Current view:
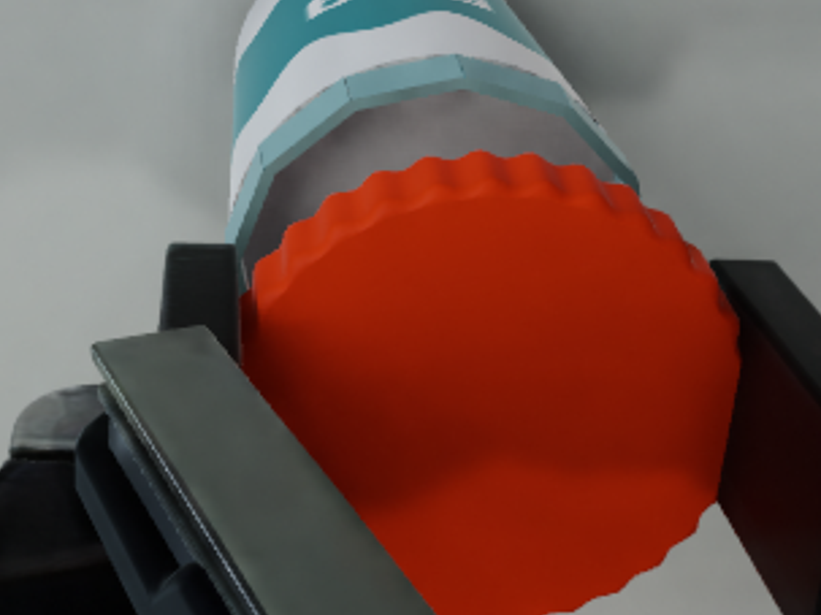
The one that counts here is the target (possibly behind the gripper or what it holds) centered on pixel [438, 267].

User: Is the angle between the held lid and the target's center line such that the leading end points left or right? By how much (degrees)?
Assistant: Right, 1°
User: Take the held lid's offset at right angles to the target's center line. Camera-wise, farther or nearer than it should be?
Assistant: Farther
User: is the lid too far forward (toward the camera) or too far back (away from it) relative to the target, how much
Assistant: too far back, 4 mm
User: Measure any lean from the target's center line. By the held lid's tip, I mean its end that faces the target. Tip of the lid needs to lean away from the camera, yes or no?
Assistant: No
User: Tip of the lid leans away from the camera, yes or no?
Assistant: Yes
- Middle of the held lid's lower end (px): x=472, y=377
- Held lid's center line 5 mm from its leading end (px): x=480, y=406
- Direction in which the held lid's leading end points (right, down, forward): [0.02, -0.37, 0.93]
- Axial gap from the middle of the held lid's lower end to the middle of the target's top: 14 mm
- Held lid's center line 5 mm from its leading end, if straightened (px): x=481, y=408
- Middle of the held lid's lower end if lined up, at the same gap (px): x=463, y=344
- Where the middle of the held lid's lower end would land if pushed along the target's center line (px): x=447, y=299
